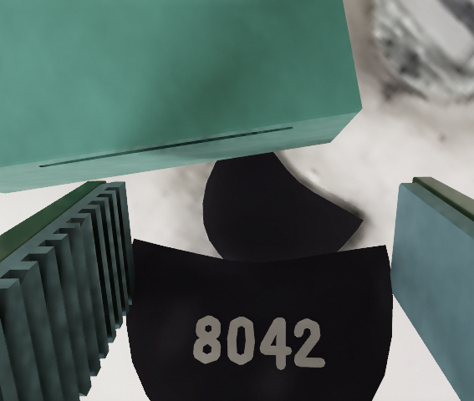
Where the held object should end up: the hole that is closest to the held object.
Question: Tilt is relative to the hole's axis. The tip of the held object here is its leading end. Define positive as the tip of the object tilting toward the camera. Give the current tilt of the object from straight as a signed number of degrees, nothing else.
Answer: -14

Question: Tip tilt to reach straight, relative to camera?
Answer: 14° toward the camera.

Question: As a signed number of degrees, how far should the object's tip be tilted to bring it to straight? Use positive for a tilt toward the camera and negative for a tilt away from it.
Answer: +14°

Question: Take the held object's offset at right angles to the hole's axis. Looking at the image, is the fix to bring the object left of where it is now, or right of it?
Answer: The fix is to bring it left.

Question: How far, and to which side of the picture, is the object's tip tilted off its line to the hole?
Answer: 12° to the right
